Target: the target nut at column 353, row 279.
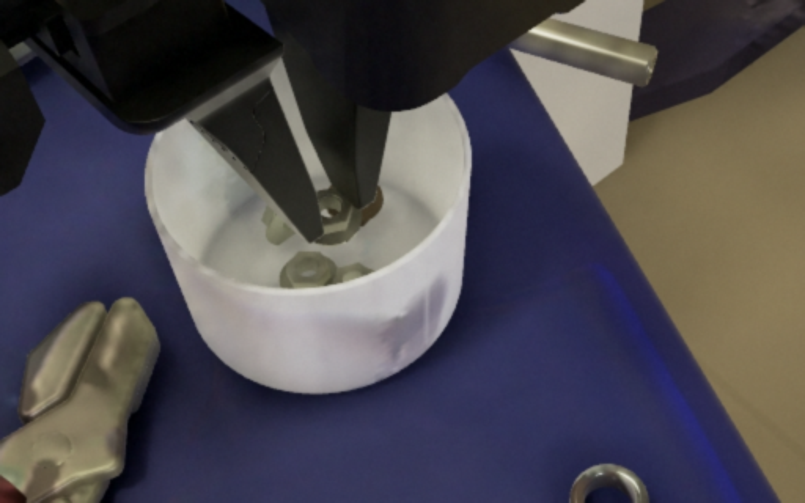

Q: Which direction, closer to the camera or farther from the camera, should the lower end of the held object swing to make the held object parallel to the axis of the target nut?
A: closer

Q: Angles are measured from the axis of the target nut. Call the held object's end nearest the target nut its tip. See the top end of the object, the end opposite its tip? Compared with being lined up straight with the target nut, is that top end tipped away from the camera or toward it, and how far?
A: Toward the camera, 8 degrees.

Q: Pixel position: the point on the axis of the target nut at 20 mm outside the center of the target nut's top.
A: [346, 227]

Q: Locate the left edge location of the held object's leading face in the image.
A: [297, 222]

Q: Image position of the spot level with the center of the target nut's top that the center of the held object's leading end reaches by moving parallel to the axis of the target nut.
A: [337, 267]

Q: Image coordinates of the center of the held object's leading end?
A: [329, 218]

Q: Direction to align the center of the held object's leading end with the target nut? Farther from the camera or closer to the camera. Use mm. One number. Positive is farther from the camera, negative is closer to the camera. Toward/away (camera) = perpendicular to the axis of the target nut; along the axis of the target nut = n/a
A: -4.1

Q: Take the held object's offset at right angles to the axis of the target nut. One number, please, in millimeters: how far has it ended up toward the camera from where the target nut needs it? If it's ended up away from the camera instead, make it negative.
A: -4.1 mm

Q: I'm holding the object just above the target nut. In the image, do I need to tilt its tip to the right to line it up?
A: Yes

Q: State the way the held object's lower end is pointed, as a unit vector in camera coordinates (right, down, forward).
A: [-0.04, 0.47, 0.88]

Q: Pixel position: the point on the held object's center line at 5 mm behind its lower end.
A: [329, 207]

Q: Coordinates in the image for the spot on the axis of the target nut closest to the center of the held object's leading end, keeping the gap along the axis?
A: [346, 231]

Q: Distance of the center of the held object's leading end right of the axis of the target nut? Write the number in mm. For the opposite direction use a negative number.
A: -3.2

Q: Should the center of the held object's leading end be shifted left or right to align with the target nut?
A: right
